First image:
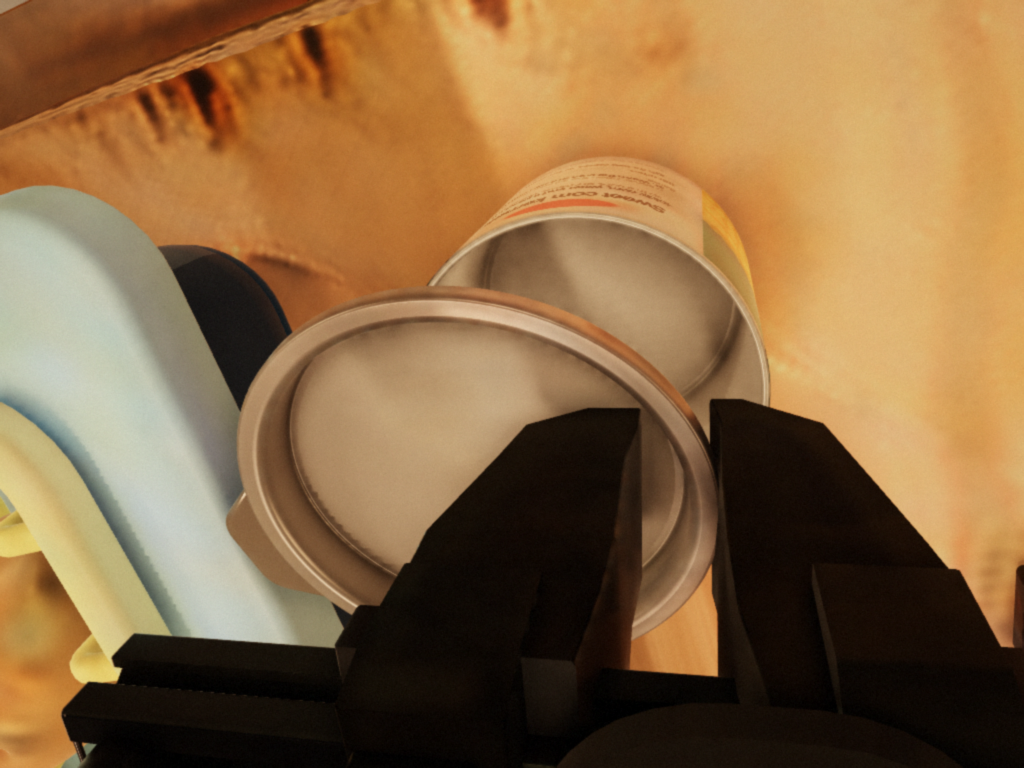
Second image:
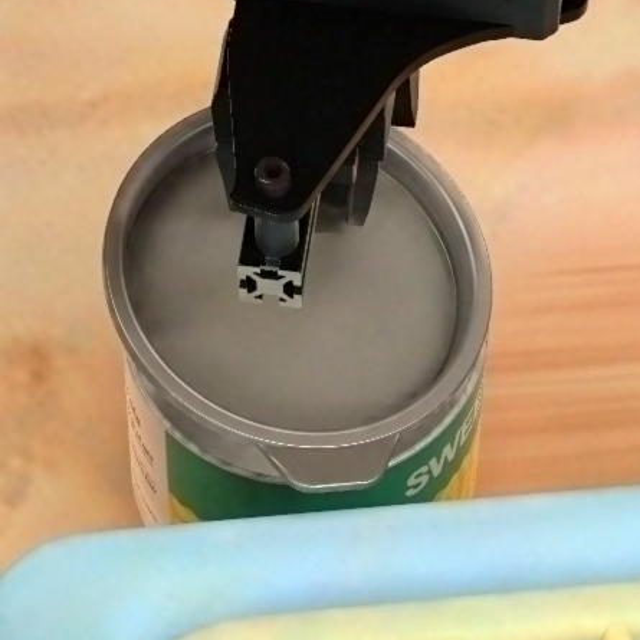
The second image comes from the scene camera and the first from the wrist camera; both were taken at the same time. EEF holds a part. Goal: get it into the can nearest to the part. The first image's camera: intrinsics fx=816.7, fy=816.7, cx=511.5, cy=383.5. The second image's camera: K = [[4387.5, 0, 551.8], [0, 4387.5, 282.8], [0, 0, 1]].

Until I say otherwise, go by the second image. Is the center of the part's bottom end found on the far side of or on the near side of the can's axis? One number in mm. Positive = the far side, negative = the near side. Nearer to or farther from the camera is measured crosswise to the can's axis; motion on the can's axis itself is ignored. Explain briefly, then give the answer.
The second image: leading end at [289, 292], can at [305, 319]
The first image: leading end at [483, 465], can at [577, 395]
Let g be the gap along the axis, d the offset away from the second image's camera, and s the offset to the right in the second image
s ≈ -2.6 mm
In the second image it looks 4.2 mm out along the axis: 0.47 g + 0.88 d = 4.2
In the first image it looks 12.8 mm out along the axis: 0.43 g - 0.41 d + 0.8 s = 12.8
Solving: g = 25.9 mm, d = -9.1 mm
=> -9.1
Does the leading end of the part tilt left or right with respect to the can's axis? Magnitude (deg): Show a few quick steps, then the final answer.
Leading end at [289, 292]
10 mm back along its center line: [301, 264]
If it were straight, that would be at [289, 262]
The difference has a component of 12.5 px right
At about 6.44 px/mm, that's 12.5 / 6.44 = 1.9 mm
Its rear end leans asin(1.9 / 10) = 11° that way, so its leading end points left
=> Left, 11 degrees
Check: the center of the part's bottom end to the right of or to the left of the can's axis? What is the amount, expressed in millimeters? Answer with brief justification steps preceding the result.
Leading end at [289, 292], can at [305, 319]
Gap along the axis ≈ 25.9 mm
Pushed straight in, it lands at [289, 368]
Its miss has a component of 16.0 px left
Scale that way ≈ 6.14 px/mm
Offset = 16.0 / 6.14 = 2.6 mm
=> Left, 2.6 mm
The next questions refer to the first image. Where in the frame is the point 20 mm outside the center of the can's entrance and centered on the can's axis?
[558, 454]
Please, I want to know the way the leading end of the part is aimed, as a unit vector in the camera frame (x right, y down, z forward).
[0.18, -0.57, 0.80]
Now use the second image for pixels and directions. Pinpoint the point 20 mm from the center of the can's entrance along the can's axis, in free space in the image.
[305, 260]
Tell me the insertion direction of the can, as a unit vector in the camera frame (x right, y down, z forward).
[-0.05, 0.48, 0.88]
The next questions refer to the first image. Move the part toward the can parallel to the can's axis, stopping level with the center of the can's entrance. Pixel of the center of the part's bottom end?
[520, 387]
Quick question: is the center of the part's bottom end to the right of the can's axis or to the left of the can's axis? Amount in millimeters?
Left, 9.1 mm
